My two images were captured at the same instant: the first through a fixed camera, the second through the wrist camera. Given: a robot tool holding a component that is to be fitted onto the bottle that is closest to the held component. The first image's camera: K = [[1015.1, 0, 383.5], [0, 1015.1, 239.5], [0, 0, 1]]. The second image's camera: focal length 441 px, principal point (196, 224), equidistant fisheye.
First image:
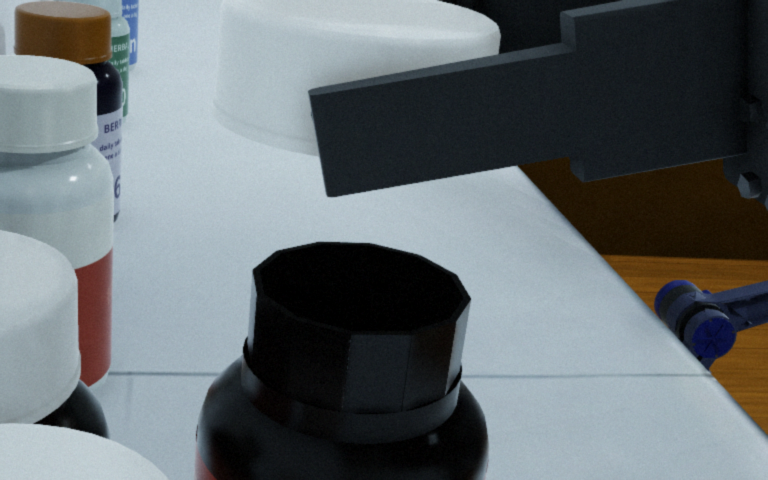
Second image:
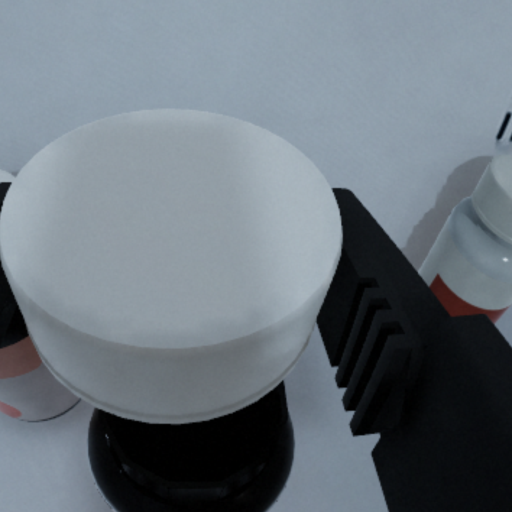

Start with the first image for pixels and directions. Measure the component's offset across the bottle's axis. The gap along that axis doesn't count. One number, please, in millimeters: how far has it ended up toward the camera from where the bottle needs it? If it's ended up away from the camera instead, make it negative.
+5.5 mm

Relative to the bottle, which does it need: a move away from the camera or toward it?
away

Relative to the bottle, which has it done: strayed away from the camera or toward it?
toward

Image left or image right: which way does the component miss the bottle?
Image left

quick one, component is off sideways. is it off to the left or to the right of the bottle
to the left

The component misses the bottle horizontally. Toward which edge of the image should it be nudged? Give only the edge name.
right
